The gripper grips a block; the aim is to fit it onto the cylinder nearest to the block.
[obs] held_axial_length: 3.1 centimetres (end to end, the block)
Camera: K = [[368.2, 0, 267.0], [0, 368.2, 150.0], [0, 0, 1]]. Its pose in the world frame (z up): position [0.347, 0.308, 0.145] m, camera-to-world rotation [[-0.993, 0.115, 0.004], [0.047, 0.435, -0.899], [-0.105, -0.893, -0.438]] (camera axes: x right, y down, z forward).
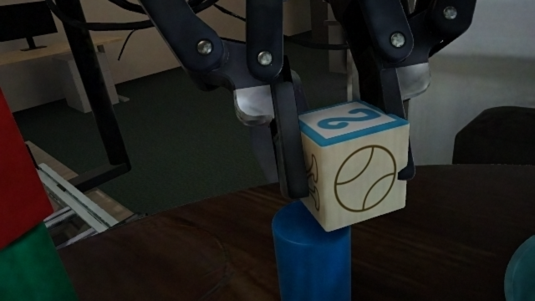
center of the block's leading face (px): (345, 198)
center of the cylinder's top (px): (310, 219)
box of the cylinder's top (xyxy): [271, 197, 350, 245]
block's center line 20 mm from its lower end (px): (344, 148)
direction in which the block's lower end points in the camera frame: [0.11, 0.90, 0.42]
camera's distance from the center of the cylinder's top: 14.1 cm
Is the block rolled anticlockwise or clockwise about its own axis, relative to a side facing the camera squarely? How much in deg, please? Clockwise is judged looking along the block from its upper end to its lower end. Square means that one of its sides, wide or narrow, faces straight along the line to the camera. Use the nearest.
29° anticlockwise
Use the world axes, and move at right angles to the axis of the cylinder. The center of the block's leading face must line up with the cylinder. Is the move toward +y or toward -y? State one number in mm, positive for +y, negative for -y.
-1.3
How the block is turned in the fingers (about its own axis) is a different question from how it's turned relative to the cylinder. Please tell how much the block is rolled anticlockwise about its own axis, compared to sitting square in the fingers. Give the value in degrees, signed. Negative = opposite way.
12
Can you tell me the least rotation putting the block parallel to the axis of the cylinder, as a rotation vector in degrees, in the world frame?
[-1, 0, 0]
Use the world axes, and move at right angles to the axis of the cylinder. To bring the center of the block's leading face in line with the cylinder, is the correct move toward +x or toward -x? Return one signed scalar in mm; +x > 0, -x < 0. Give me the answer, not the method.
12.9
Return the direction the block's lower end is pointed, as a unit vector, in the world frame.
[0.00, 0.02, -1.00]
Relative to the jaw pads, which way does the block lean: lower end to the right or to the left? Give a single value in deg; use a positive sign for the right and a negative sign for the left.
0
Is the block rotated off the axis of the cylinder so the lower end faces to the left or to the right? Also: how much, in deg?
0°
